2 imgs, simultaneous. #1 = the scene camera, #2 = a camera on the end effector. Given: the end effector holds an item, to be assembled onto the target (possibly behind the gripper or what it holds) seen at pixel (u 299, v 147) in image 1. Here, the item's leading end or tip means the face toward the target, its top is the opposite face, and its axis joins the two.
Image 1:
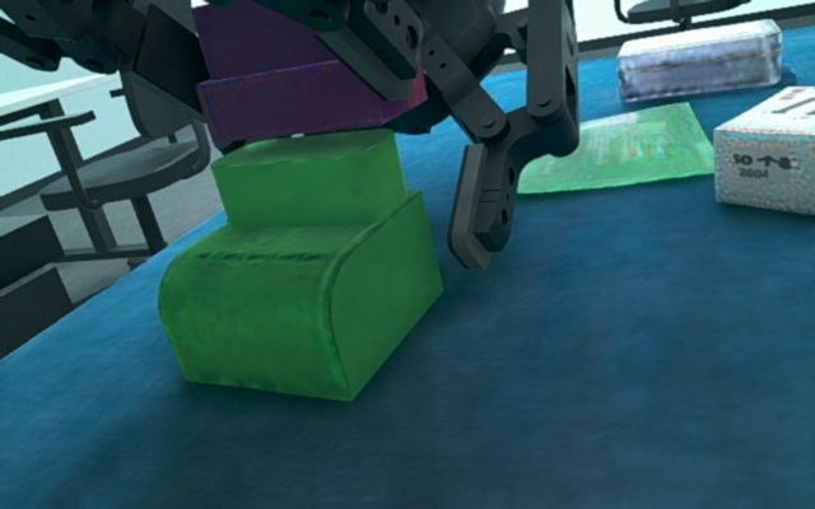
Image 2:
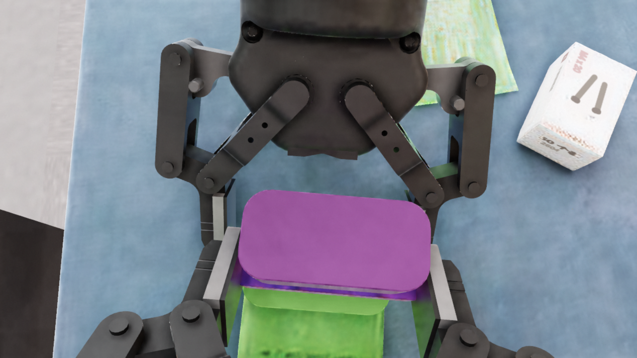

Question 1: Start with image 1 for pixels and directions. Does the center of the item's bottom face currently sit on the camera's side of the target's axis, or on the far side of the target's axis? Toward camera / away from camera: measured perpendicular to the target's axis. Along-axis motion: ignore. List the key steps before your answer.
Leading end at (318, 122), target at (299, 147)
Gap along the axis ≈ 5.4 mm
Pushed straight on, it lands at (323, 138)
Its miss has a component of 2.7 px away from the camera
Scale that way ≈ 0.63 px/mm
Offset = 2.7 / 0.63 = 4.3 mm
=> Far side

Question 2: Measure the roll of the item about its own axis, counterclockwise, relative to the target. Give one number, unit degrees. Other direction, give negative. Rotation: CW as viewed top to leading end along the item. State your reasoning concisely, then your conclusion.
Across its leading end, its midline runs from (243, 131) to (406, 112)
Matched to the target, that would run from (242, 131) to (406, 112)
So it's rolled about 0°
=> 0

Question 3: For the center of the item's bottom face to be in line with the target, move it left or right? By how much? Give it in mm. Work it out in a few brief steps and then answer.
Leading end at (318, 122), target at (299, 147)
Gap along the axis ≈ 5.4 mm
Pushed straight on, it lands at (323, 138)
Its miss has a component of 24.5 px right
Scale that way ≈ 3.14 px/mm
Offset = 24.5 / 3.14 = 7.8 mm
=> Left, 7.8 mm
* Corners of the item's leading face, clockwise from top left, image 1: (212, 145), (271, 118), (428, 99), (380, 127)
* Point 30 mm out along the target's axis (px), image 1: (273, 51)
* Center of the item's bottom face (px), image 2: (328, 254)
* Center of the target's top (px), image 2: (318, 274)
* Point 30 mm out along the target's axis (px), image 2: (320, 269)
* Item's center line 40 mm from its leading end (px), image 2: (334, 240)
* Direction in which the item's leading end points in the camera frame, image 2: [-0.02, 0.27, 0.96]
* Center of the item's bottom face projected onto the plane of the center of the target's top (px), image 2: (328, 255)

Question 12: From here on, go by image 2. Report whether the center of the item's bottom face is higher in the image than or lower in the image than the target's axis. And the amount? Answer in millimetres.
Higher, 7.8 mm
